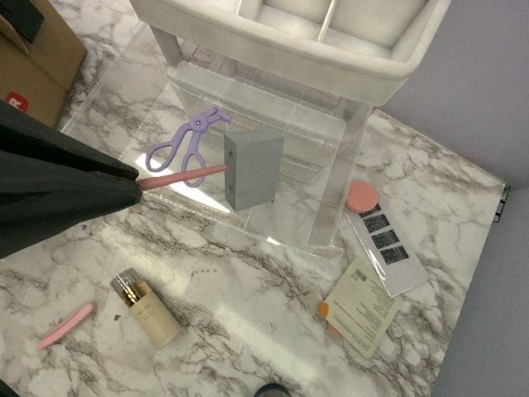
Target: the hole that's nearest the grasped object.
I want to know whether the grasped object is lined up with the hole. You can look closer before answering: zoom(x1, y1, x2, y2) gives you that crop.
zoom(170, 120, 270, 220)
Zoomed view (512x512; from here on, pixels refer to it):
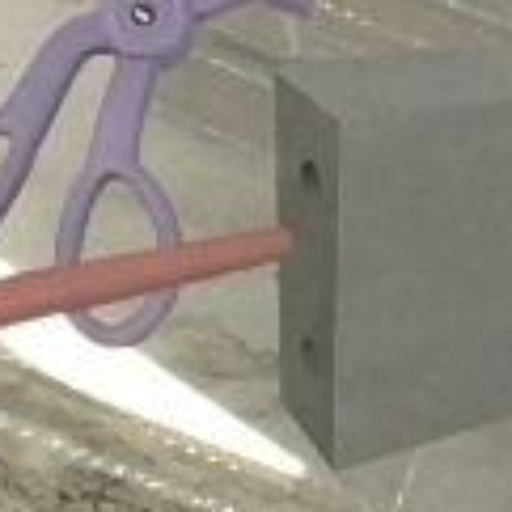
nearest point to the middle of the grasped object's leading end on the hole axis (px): (276, 190)
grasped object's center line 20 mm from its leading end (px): (145, 271)
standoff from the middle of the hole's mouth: 5 mm
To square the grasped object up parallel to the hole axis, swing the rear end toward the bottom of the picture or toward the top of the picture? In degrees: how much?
1° up
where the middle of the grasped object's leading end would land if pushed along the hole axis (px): (324, 234)
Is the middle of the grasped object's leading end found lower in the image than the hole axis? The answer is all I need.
yes
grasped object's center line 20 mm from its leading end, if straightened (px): (144, 268)
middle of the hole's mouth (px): (311, 184)
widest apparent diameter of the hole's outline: 49 px
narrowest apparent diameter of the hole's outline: 19 px
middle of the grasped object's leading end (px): (289, 241)
